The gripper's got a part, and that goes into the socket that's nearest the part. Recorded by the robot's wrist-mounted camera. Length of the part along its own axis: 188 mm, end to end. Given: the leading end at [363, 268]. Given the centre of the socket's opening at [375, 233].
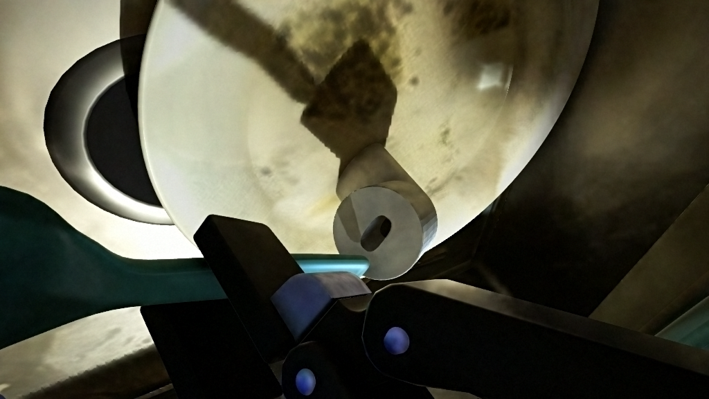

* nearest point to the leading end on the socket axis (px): [373, 234]
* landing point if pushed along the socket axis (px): [365, 267]

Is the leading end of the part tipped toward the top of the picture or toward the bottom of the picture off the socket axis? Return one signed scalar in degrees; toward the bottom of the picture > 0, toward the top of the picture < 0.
14.7

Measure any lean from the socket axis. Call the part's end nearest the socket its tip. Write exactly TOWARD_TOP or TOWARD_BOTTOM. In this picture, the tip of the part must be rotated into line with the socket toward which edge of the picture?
TOWARD_TOP
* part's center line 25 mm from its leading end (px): [339, 269]
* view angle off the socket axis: 23.1°

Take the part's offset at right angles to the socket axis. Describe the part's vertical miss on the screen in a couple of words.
Too far down

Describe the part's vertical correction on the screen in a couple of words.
Move it up

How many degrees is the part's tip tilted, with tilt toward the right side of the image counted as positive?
4.2°

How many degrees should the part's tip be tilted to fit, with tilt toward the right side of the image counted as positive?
-4.2°
